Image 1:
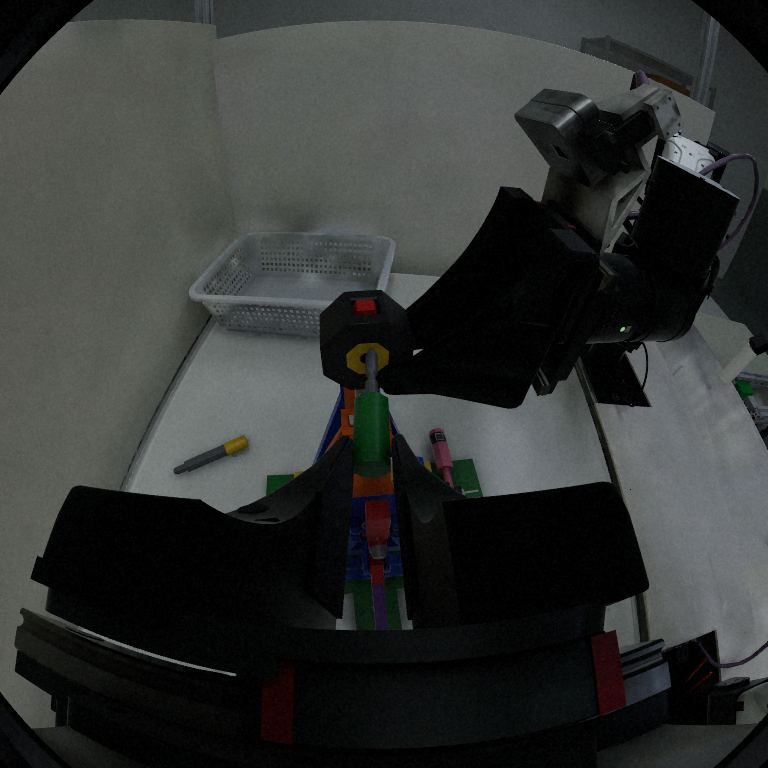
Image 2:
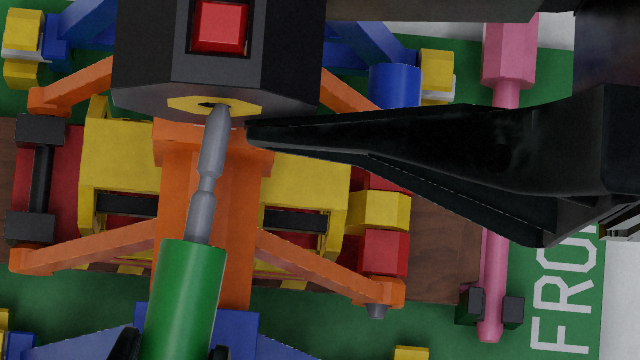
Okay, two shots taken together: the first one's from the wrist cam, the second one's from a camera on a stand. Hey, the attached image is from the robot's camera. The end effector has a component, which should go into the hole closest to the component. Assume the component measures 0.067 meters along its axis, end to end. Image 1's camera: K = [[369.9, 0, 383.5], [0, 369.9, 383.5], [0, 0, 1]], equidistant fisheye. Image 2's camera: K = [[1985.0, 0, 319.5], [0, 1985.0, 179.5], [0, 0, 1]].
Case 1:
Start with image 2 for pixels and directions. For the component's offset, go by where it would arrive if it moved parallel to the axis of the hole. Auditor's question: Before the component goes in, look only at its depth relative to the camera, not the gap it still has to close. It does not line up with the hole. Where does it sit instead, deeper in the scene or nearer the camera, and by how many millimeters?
Nearer the camera, 7 mm
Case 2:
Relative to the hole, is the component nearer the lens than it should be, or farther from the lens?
Nearer
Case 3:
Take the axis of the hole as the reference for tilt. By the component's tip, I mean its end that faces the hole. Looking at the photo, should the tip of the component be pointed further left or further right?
It should be pointed further left.
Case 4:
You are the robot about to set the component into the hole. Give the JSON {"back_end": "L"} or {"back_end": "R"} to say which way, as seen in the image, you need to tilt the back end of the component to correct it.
{"back_end": "R"}
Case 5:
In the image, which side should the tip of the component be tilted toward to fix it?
Left
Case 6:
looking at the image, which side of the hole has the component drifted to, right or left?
right
